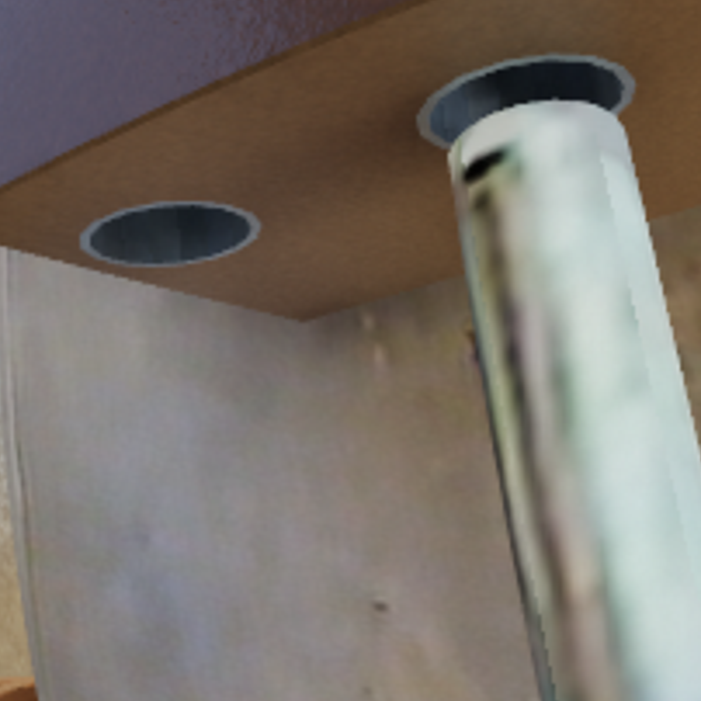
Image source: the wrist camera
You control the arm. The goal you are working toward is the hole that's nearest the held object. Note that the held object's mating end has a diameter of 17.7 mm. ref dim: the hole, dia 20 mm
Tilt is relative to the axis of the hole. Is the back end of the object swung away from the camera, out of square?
No

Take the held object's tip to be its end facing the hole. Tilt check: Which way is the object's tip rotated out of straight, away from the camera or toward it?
The tip is rotated 8° away from the camera.
